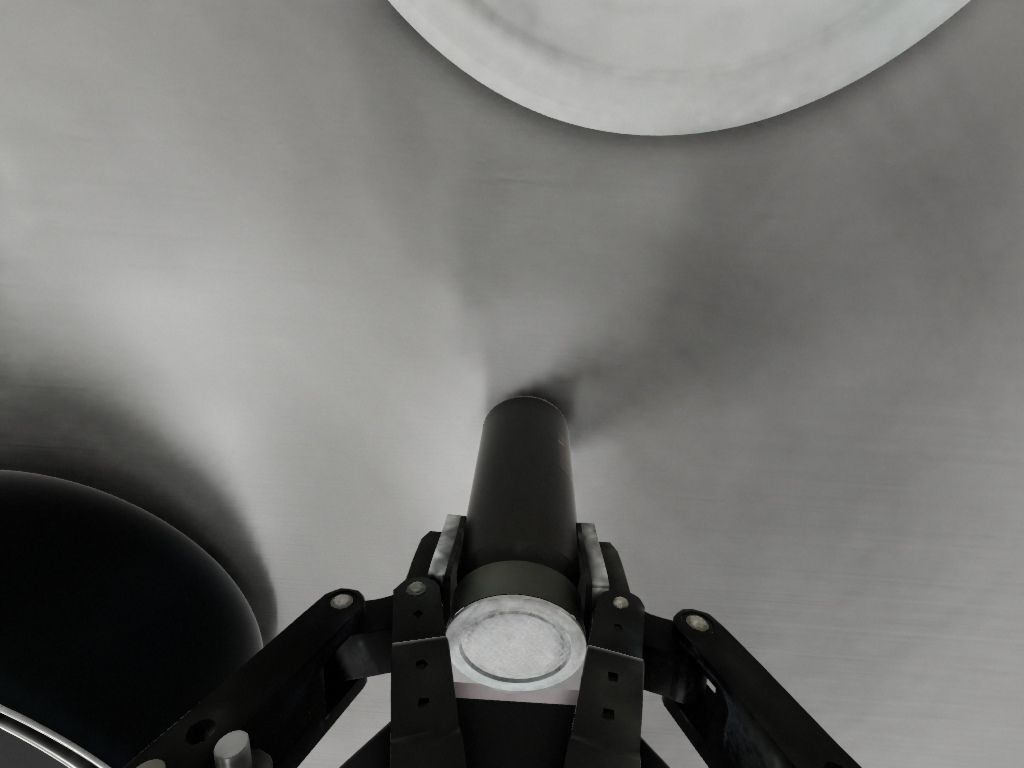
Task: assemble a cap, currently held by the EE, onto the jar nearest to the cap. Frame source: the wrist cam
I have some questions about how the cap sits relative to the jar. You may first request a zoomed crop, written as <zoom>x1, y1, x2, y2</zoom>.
<zoom>440, 480, 650, 690</zoom>
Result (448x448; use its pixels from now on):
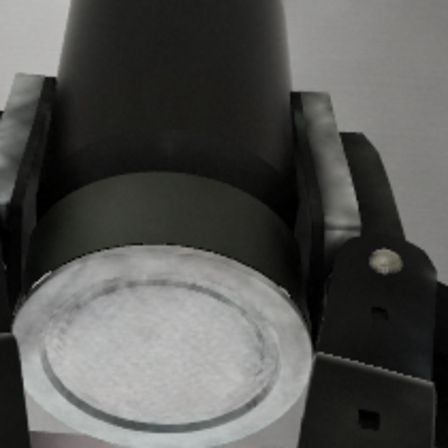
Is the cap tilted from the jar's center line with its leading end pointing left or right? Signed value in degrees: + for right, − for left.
0
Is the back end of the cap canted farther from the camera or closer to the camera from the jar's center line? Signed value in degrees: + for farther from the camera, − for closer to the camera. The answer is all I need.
-1
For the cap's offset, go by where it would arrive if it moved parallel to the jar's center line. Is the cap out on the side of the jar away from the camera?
Yes
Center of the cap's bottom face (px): [163, 275]
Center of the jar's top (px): [167, 232]
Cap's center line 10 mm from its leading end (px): [160, 338]
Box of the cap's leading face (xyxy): [23, 172, 304, 366]
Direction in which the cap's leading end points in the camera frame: [0.05, -0.45, 0.89]
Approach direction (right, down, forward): [0.05, -0.46, 0.89]
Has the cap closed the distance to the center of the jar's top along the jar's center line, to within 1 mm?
No
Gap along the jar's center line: 4.5 mm
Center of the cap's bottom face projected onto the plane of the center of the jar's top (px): [164, 248]
